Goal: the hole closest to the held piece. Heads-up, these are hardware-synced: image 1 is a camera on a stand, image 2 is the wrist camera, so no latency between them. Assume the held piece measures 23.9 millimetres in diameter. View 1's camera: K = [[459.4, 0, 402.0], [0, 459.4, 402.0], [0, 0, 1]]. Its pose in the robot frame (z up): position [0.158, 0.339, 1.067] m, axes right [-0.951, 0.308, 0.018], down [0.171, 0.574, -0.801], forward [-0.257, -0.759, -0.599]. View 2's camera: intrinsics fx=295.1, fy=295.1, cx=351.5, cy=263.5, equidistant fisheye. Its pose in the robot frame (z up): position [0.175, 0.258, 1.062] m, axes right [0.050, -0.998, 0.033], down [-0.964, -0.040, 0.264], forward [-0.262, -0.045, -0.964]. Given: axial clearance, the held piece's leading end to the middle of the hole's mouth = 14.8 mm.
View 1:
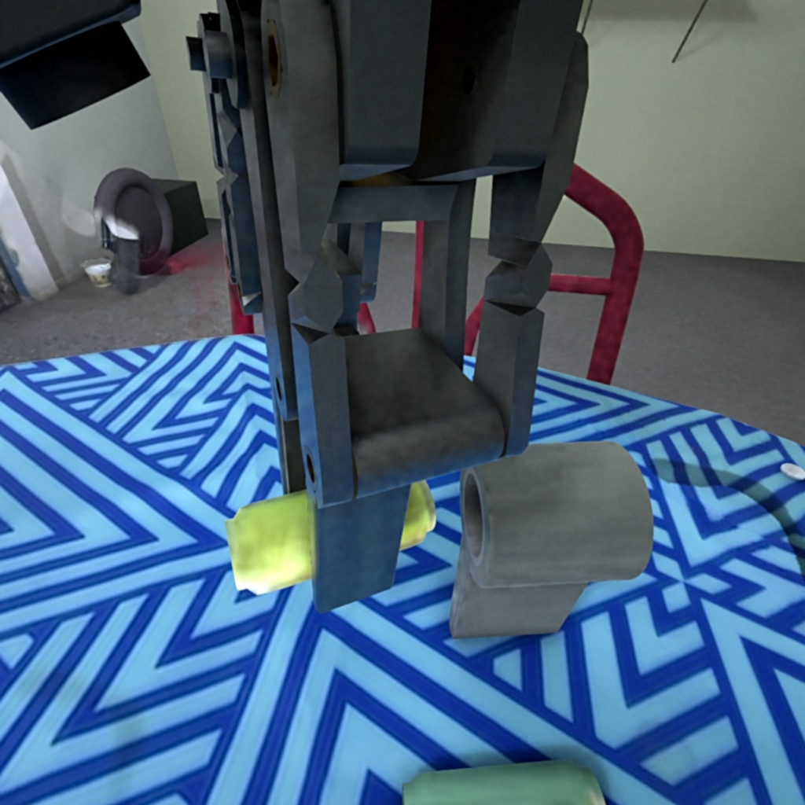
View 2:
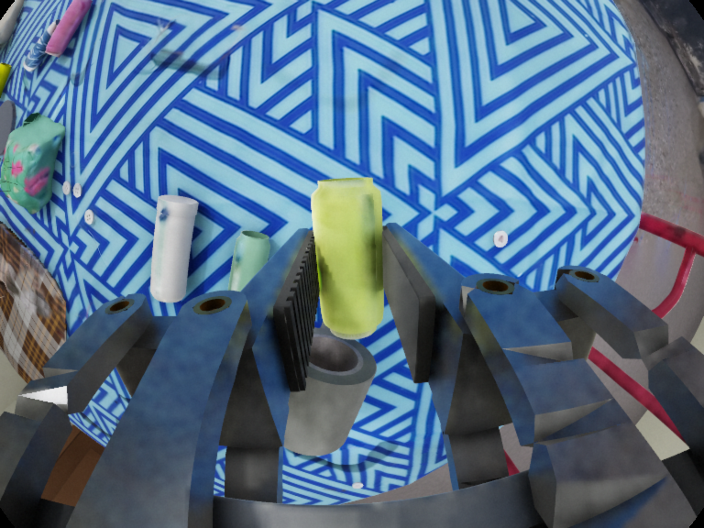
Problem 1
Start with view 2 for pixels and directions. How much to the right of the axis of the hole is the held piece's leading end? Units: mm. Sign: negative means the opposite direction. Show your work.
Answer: Leading end at (353,326), hole at (329,353)
Gap along the axis ≈ 14.8 mm
Pushed straight in, it lands at (343,356)
Its miss has a component of 13.9 px to the right
Scale that way ≈ 2.43 px/mm
Offset = 13.9 / 2.43 = 5.7 mm
Answer: 5.7
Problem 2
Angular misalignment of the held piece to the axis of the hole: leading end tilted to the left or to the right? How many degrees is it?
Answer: Right, 19°
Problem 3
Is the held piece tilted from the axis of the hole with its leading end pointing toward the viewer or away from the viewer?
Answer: Away
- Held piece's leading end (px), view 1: (421,501)
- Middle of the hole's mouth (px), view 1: (472,514)
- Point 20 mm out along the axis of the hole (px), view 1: (406,517)
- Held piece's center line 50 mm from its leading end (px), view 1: (254,548)
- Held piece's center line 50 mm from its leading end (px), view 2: (346,196)
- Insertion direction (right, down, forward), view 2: [-0.29, 0.93, 0.24]
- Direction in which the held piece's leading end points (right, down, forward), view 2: [0.05, 0.94, 0.33]
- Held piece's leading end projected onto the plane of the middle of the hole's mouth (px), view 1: (469,499)
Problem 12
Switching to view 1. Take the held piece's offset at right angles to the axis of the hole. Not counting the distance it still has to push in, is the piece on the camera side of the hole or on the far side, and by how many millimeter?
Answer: On the far side, 3.4 mm.
